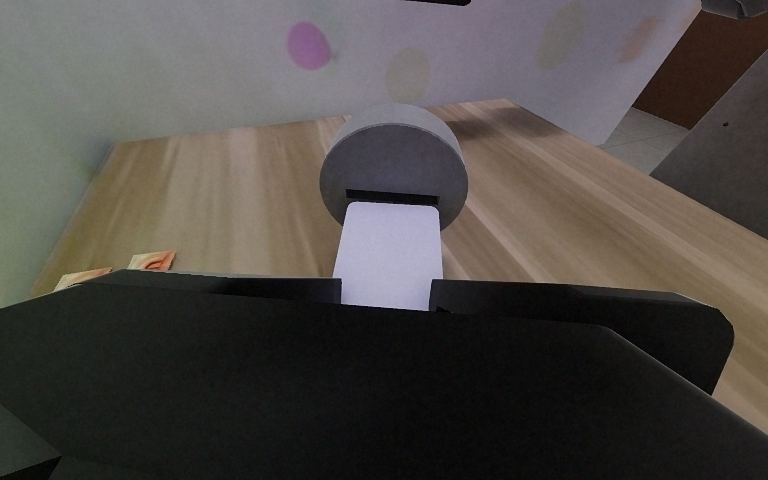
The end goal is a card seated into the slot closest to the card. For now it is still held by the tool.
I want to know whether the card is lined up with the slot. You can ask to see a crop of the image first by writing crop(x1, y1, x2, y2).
crop(300, 160, 490, 350)
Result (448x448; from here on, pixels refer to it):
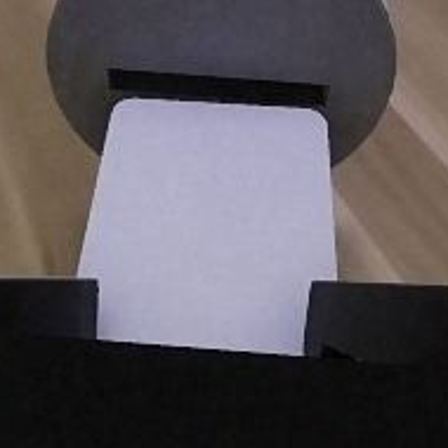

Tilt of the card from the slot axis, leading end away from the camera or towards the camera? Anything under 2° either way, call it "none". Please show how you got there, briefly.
If it were straight, the card would be seen about 40° from end-on
It's seen about 47° from end-on
Its rear end leans 47 - 40 = 7° away from the camera, so its leading end points towards the camera
=> Towards

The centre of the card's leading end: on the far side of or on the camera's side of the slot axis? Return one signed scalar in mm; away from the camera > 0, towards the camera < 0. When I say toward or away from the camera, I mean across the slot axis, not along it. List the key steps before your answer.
Leading end at (219, 108), slot at (217, 87)
Gap along the axis ≈ 5.2 mm
Pushed straight in, it lands at (220, 94)
Its miss has a component of 7.1 px away from the camera
Scale that way ≈ 3.17 px/mm
Offset = 7.1 / 3.17 = 2.2 mm
=> 2.2

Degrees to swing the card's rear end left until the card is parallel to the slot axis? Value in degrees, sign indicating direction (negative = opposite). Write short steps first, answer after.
Leading end at (219, 108)
50 mm back along its center line: (205, 295)
If it were straight, that would be at (207, 280)
The difference has a component of 0.9 px left
At about 5.19 px/mm, that's 0.9 / 5.19 = 0.2 mm
Its rear end leans asin(0.2 / 50) = 0° that way
=> 0

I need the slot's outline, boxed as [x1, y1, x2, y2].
[107, 68, 330, 105]

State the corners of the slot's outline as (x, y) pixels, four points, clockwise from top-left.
(107, 68), (330, 85), (325, 105), (109, 89)

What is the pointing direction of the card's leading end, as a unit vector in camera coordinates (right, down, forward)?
[0.08, -0.81, 0.58]

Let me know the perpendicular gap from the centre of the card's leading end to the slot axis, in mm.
2.4
